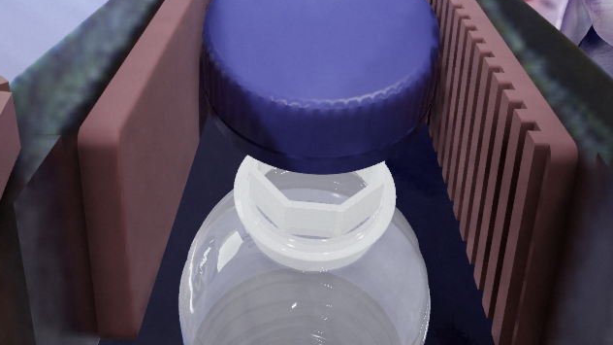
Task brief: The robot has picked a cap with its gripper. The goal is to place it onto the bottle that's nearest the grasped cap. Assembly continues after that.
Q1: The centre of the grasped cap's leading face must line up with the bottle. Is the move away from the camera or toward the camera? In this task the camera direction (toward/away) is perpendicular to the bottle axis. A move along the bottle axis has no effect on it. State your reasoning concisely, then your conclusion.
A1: Bottom at (318, 86), bottle at (318, 155)
Gap along the axis ≈ 31.2 mm
Pushed straight on, it lands at (307, 215)
Its miss has a component of 60.9 px toward the camera
Scale that way ≈ 4.52 px/mm
Offset = 60.9 / 4.52 = 13.5 mm
=> away
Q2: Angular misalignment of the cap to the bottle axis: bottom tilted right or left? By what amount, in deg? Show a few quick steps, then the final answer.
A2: Bottom at (318, 86)
10 mm back along its center line: (321, 31)
If it were straight, that would be at (323, 31)
The difference has a component of 1.9 px left
At about 7.75 px/mm, that's 1.9 / 7.75 = 0.2 mm
Its upper end leans asin(0.2 / 10) = 1° that way, so its bottom points right
=> 1° right
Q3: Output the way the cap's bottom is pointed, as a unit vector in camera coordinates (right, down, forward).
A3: [-0.02, 0.66, 0.75]
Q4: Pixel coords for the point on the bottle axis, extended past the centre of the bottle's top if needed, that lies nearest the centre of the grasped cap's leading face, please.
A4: (331, 23)
